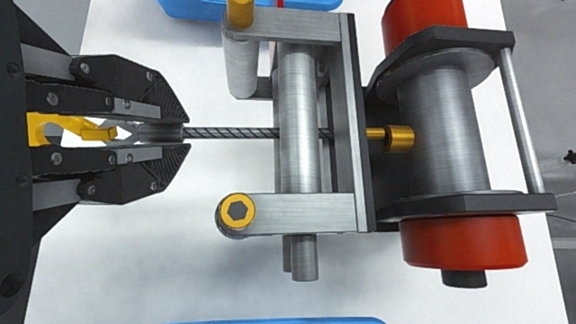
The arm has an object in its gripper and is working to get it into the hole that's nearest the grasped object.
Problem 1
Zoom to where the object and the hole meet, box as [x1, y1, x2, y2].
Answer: [320, 80, 420, 180]
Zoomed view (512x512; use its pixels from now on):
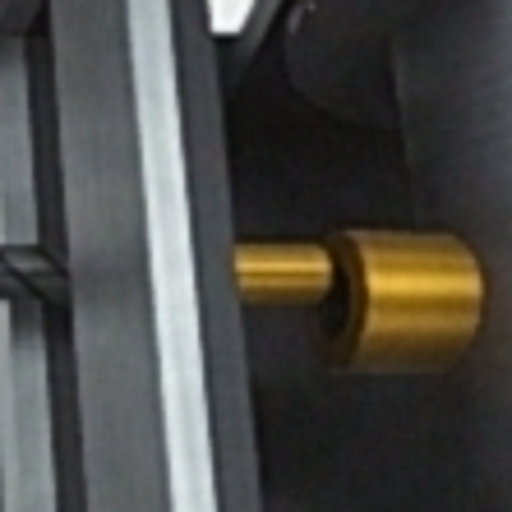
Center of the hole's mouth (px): (334, 301)
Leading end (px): (320, 273)
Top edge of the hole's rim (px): (336, 268)
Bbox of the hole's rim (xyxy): [319, 269, 349, 334]
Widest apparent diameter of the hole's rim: 65 px
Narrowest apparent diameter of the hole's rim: 30 px
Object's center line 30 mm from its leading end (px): (119, 273)
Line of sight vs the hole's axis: 64 deg
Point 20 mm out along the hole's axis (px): (200, 299)
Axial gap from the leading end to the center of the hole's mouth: 2.3 mm
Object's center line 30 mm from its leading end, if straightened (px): (117, 269)
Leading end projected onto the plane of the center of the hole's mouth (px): (335, 274)
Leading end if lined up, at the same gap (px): (319, 301)

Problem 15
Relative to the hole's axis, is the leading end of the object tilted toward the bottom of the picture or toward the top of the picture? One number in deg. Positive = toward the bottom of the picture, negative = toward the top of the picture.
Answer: -1

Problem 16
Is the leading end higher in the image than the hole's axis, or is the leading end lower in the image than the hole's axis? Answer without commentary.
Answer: Higher
